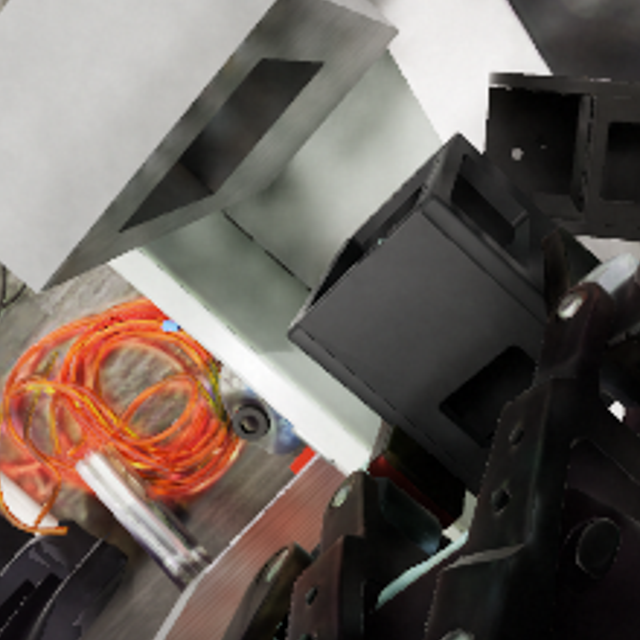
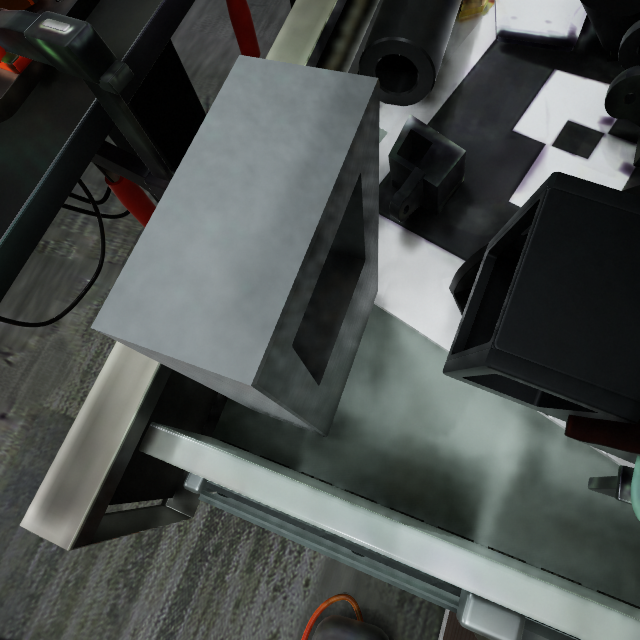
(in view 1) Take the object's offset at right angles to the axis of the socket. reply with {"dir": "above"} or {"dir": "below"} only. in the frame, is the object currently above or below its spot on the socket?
{"dir": "above"}

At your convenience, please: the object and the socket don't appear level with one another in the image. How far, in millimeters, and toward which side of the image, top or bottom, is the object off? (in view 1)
Toward the top, 7.4 mm

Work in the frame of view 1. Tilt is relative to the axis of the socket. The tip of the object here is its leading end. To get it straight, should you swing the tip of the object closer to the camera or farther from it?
farther

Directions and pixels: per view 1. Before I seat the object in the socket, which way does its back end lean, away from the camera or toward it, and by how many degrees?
Away from the camera, by 7 degrees.

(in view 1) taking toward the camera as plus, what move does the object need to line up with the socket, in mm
-9.5 mm
